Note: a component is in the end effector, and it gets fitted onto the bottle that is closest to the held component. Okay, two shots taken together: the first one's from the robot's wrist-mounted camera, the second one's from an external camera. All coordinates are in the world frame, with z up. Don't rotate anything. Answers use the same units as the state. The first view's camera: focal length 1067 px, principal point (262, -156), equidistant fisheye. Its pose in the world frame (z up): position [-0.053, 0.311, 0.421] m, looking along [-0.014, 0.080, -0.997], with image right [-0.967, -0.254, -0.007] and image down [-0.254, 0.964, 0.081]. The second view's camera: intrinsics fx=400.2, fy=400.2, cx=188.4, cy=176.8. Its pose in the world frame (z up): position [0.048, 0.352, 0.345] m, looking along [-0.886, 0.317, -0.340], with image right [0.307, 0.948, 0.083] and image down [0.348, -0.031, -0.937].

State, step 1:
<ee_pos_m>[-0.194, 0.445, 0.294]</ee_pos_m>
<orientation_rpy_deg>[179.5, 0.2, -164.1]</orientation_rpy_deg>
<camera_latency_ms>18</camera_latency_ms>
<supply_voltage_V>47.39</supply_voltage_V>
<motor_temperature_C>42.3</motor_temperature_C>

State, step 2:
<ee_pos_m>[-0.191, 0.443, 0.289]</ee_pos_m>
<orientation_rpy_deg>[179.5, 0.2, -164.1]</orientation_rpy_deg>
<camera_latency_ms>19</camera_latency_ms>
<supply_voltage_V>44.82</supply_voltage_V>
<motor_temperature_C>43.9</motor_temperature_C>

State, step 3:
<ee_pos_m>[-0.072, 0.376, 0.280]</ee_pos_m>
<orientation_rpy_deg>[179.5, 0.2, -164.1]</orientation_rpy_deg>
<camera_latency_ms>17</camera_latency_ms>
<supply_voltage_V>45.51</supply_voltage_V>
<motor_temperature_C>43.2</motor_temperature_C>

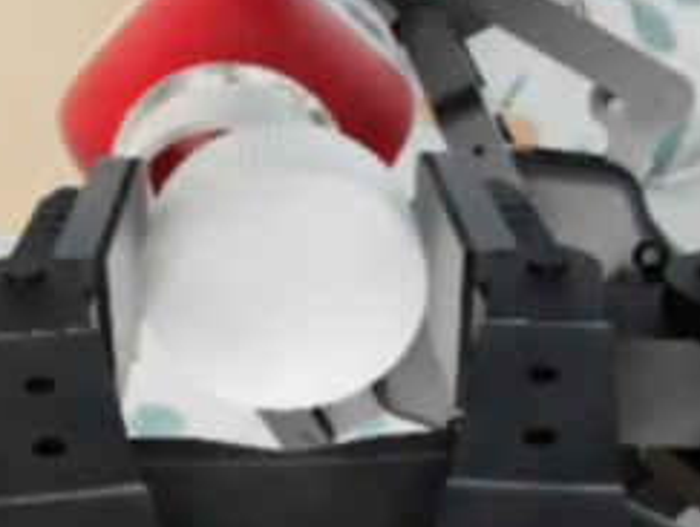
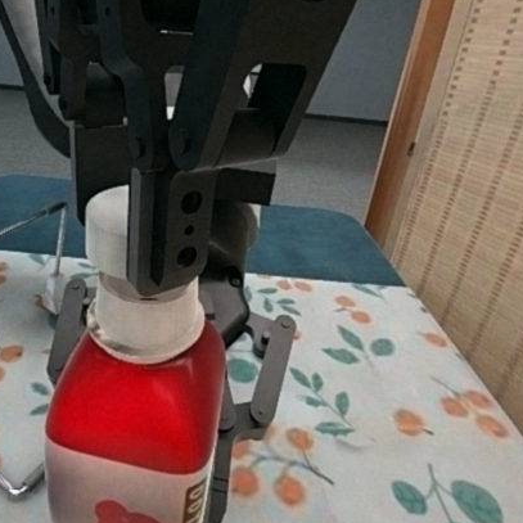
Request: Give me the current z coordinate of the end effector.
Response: 0.280 m

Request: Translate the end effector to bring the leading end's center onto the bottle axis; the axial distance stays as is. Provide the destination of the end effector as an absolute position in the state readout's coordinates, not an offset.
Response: [-0.063, 0.375, 0.280]

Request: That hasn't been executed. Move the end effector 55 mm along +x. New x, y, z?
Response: [-0.017, 0.376, 0.280]
